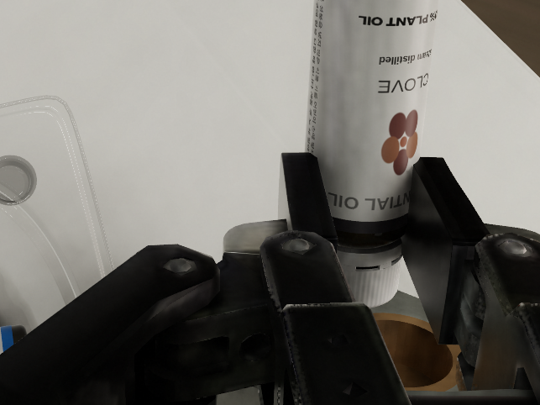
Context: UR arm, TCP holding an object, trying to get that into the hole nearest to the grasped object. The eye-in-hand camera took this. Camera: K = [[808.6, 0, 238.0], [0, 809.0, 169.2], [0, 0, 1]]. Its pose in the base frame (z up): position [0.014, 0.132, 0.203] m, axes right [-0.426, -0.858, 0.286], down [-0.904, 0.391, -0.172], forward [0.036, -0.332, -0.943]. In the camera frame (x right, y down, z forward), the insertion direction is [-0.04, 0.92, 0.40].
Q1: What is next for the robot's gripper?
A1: Shift the object 12.0 mm to the right and 6.4 mm nearer to the camera. Then push it straight in.
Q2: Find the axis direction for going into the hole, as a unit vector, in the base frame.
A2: [-0.80, 0.26, -0.55]
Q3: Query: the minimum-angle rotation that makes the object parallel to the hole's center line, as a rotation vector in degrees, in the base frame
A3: [0, -1, -1]
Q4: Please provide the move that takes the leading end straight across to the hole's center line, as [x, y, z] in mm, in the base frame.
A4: [-8.2, -4.6, 9.8]
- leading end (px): (349, 284)
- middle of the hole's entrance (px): (396, 351)
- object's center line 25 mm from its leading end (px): (358, 183)
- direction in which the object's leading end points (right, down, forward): [-0.02, 0.92, 0.39]
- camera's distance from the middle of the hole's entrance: 18.6 cm
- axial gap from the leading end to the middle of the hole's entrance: 11.3 mm
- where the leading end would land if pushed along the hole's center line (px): (344, 326)
